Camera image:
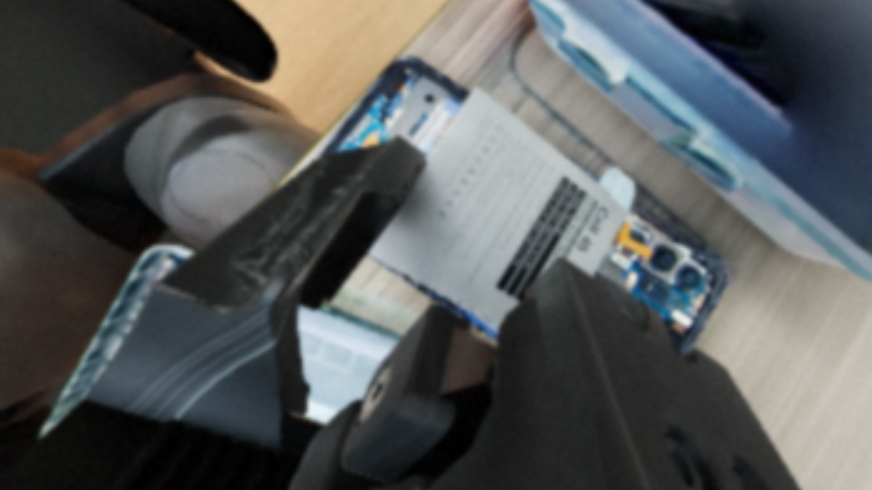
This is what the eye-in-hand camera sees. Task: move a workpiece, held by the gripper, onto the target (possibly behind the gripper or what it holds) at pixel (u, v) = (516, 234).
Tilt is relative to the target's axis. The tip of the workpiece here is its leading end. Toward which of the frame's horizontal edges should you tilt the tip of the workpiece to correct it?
Toward the bottom edge

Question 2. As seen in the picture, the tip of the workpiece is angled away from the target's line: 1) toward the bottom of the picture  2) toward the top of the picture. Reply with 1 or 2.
2

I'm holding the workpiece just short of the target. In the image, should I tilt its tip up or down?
Down

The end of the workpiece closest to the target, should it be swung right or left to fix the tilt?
It should be swung right.
